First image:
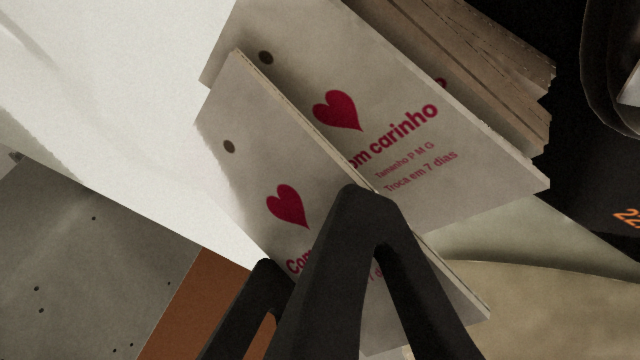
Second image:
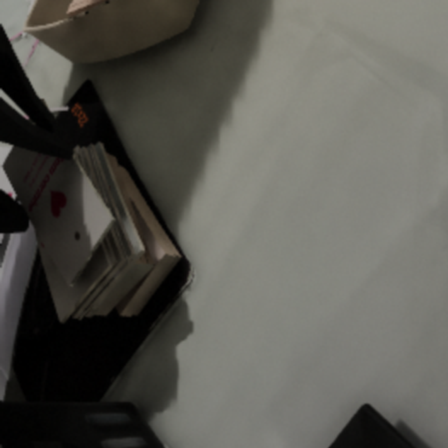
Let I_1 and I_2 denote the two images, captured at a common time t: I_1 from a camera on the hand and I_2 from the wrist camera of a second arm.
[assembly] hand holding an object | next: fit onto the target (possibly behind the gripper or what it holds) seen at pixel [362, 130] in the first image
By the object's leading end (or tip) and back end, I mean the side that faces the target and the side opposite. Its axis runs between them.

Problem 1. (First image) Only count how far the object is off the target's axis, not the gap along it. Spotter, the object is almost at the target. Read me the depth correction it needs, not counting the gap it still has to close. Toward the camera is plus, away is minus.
+19.2 mm
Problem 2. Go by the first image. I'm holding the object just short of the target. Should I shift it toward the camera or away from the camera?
I should shift it toward the camera.
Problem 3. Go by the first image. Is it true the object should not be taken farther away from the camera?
Yes
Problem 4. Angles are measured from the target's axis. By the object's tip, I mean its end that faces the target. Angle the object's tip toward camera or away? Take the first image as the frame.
toward
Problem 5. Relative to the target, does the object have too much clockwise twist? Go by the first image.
No.
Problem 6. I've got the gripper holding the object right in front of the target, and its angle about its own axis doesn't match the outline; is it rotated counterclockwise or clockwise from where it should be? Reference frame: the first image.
It's rotated 3° counterclockwise from where it should be.
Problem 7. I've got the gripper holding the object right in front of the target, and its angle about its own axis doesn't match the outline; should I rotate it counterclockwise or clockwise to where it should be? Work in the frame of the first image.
Rotate it 3° clockwise.
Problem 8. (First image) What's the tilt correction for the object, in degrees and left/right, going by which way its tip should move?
14° left
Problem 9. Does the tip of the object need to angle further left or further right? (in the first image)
Further left
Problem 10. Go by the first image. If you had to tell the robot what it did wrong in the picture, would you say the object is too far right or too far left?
I'd say it's too far left.
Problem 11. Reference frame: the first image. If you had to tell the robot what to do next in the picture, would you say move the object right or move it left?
I'd say move it right.
